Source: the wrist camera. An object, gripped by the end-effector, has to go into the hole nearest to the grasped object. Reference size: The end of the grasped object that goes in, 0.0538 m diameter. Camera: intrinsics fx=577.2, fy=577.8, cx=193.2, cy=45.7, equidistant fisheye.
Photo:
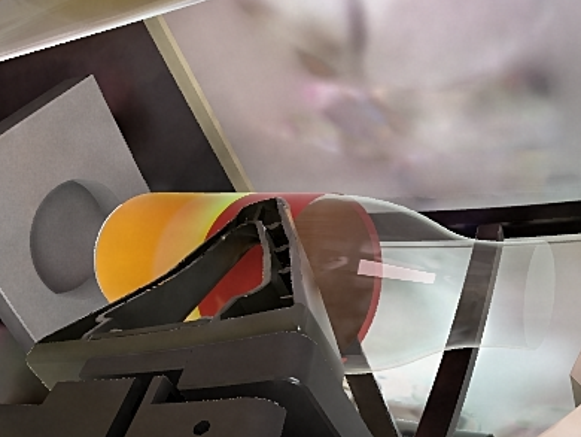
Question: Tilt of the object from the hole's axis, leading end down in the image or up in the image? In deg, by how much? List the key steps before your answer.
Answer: Leading end at (145, 256)
50 mm back along its center line: (228, 269)
If it were straight, that would be at (241, 267)
The difference has a component of 3.8 px down in the image
At about 2.8 px/mm, that's 3.8 / 2.8 = 1.4 mm
Its tail end leans asin(1.4 / 50) = 2° that way, so its leading end points up in the image
=> Up, 2 degrees
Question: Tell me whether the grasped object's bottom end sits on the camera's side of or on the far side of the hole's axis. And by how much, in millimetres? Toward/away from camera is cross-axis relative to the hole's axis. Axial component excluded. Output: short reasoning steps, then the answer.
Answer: Leading end at (145, 256), hole at (82, 239)
Gap along the axis ≈ 31.9 mm
Pushed straight in, it lands at (97, 248)
Its miss has a component of 15.8 px away from the camera
Scale that way ≈ 1.77 px/mm
Offset = 15.8 / 1.77 = 8.9 mm
=> Far side, 8.9 mm
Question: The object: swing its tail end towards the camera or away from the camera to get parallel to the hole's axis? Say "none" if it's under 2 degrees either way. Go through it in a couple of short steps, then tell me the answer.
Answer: If it were straight, the object would be seen about 43° from end-on
It's seen about 35° from end-on
Its tail end leans 43 - 35 = 8° towards the camera, so its leading end points away from the camera
=> Away
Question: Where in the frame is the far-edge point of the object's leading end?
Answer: (191, 261)
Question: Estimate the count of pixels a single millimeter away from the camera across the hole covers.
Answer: 1.8
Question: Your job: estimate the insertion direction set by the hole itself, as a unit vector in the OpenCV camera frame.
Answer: [-0.74, 0.16, 0.66]
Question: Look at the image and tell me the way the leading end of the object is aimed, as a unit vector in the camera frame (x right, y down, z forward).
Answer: [-0.63, 0.18, 0.75]
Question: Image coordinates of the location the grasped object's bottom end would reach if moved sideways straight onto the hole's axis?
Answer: (130, 246)
